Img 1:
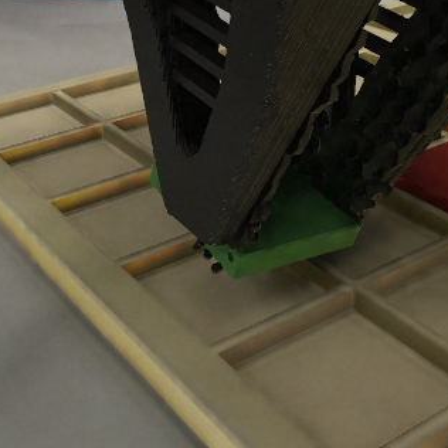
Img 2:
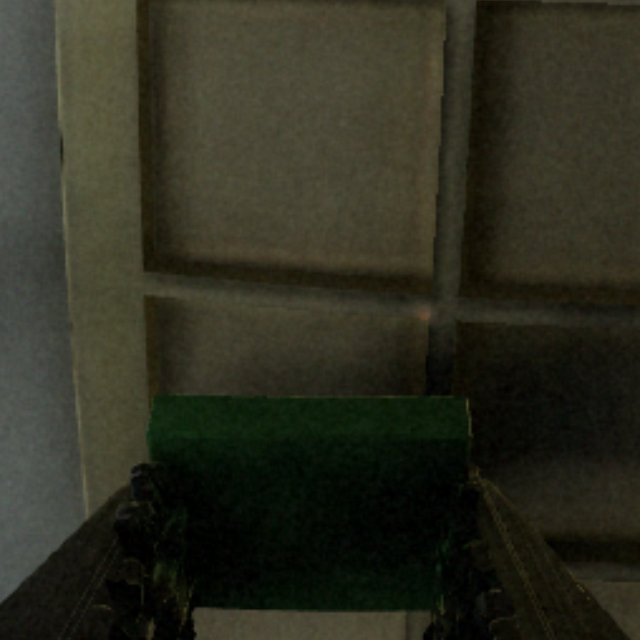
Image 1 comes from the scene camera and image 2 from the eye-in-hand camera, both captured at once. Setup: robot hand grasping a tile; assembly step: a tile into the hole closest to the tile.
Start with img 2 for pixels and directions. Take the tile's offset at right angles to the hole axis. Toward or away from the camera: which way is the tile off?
Toward the camera
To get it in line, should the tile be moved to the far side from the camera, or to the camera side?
To the far side from the camera, 2 mm.
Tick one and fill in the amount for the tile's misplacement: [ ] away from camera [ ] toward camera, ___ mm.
Toward camera, 2 mm
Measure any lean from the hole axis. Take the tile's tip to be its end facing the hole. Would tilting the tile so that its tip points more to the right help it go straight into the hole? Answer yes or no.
yes
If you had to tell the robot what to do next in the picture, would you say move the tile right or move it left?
I'd say move it left.
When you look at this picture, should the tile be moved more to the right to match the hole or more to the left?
left
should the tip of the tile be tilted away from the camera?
yes
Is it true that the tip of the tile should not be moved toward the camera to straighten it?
Yes
